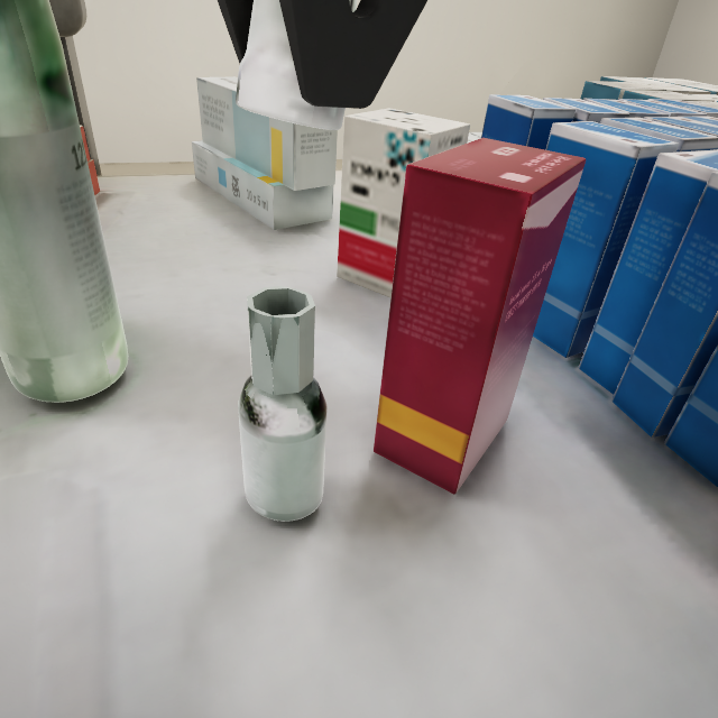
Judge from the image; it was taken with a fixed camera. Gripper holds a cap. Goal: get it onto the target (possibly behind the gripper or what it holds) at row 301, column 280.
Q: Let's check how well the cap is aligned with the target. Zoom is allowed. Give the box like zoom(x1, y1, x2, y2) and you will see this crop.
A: zoom(120, 0, 500, 380)
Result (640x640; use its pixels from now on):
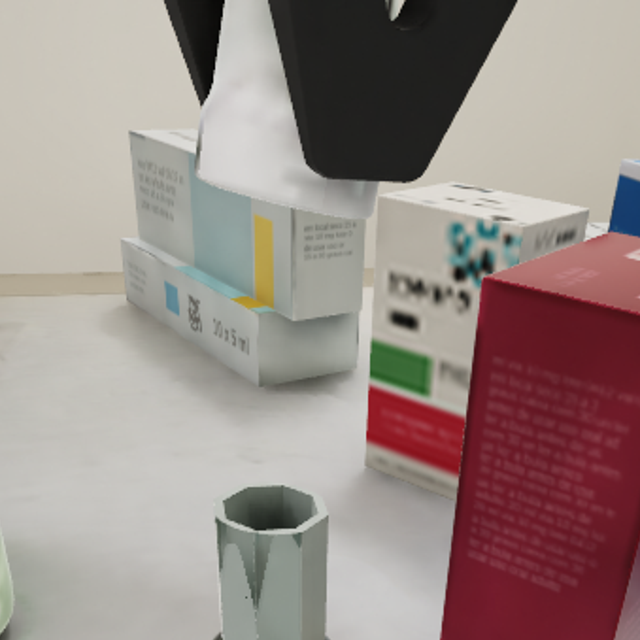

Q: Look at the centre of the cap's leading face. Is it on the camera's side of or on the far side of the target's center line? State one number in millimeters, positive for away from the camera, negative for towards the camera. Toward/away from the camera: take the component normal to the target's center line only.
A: 1.4

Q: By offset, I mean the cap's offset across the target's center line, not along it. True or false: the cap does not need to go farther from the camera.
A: True

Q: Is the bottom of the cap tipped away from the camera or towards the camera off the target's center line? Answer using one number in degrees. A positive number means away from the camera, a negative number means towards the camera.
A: -5

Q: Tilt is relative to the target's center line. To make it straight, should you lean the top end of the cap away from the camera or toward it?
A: toward

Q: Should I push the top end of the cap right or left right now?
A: Left

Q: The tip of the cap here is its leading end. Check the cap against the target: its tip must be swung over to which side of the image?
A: Right
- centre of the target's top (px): [270, 507]
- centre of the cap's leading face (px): [283, 198]
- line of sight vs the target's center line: 61°
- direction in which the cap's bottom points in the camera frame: [-0.22, 0.86, 0.46]
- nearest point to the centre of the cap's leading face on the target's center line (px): [265, 199]
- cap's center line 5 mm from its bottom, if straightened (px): [283, 153]
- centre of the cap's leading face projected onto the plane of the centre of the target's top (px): [286, 502]
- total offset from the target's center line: 2.7 mm
